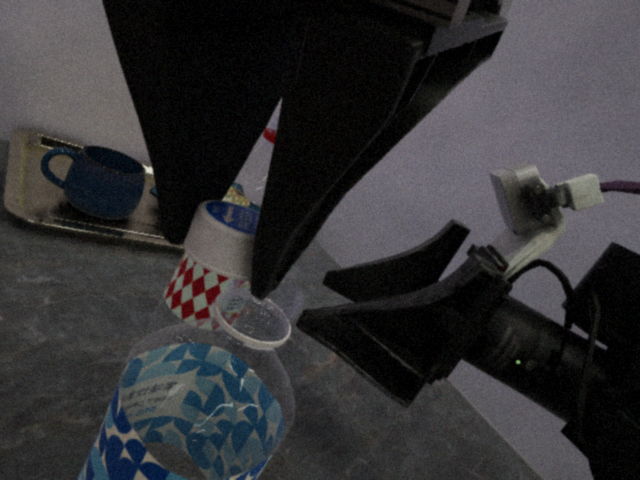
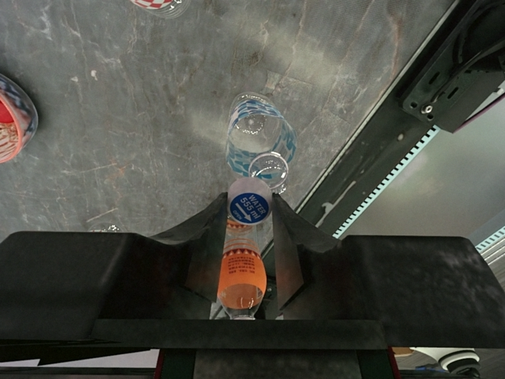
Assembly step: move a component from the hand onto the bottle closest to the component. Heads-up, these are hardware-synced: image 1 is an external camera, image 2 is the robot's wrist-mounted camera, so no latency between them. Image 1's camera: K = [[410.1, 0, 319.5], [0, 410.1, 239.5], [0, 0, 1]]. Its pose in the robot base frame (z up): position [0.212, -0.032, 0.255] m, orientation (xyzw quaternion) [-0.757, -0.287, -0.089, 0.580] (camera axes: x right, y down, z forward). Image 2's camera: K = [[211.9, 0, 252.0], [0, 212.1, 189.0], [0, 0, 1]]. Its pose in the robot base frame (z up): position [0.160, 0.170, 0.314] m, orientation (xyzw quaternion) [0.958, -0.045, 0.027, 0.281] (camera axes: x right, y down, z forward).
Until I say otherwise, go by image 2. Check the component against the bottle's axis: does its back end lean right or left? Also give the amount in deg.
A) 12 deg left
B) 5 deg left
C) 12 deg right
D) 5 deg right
B
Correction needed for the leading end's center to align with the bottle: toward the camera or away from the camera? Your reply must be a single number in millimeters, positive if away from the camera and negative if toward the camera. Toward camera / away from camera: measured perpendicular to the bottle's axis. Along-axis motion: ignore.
-6.1
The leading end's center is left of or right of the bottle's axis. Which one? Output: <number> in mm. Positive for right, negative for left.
-16.6
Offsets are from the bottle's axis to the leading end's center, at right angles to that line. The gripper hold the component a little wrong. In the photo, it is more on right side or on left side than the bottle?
Left side
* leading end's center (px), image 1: [228, 256]
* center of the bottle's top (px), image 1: [272, 281]
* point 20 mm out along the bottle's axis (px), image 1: [298, 234]
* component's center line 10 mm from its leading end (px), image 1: [238, 230]
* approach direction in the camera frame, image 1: [-0.47, 0.83, 0.31]
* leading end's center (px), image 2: [249, 195]
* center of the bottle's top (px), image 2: [271, 181]
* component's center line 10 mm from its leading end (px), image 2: [249, 204]
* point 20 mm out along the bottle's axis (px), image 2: [276, 198]
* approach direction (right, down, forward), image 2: [-0.08, -0.54, 0.84]
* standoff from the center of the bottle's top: 2.3 mm
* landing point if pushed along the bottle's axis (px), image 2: [249, 193]
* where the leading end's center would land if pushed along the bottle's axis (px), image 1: [225, 262]
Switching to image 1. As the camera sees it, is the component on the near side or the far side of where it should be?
the near side
